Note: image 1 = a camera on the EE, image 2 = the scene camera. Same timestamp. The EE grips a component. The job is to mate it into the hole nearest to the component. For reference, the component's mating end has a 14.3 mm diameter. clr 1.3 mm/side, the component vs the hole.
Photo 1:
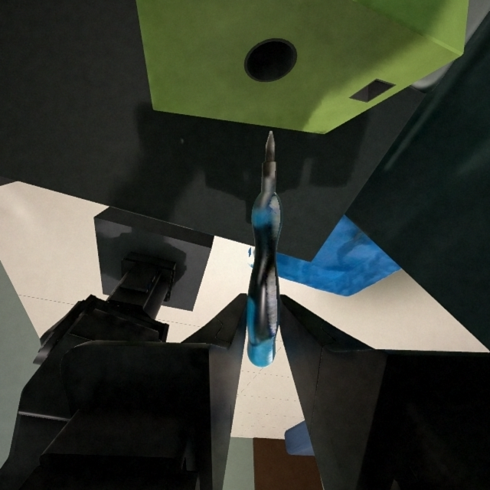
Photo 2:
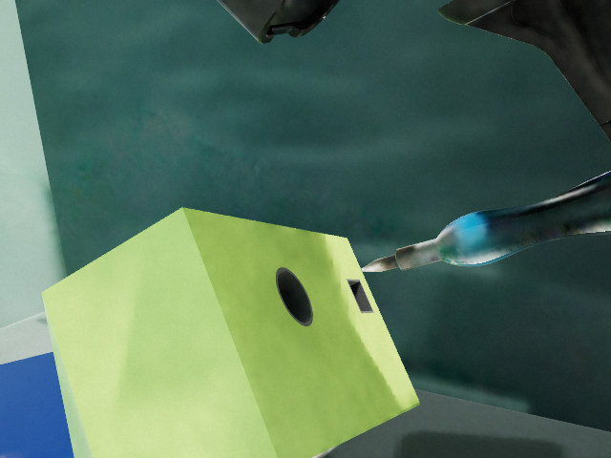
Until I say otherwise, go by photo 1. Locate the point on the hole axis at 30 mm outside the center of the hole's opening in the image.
(272, 150)
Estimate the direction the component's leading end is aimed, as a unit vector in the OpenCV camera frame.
[0.01, -0.94, -0.33]
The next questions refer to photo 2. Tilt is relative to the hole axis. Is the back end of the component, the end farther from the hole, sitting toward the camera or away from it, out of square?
Toward the camera
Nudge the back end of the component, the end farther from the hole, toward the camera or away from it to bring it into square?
Away from it
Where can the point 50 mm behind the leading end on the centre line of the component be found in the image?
(539, 223)
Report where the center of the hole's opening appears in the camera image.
(294, 296)
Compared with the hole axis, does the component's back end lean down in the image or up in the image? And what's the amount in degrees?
Down, 12°
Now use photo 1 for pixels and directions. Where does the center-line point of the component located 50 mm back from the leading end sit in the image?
(265, 249)
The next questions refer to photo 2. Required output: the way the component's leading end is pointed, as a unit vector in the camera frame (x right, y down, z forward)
[-0.89, 0.26, 0.38]
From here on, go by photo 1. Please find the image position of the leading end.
(271, 131)
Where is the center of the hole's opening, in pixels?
(270, 63)
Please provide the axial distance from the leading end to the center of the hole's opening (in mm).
22.3 mm
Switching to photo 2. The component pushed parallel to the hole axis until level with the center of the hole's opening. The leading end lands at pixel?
(298, 302)
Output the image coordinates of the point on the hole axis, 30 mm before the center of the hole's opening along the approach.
(381, 251)
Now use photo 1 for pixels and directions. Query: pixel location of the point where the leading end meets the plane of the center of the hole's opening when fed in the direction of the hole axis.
(269, 67)
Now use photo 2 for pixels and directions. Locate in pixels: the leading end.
(362, 269)
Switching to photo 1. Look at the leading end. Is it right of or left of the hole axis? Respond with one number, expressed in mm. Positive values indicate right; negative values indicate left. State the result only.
-0.4
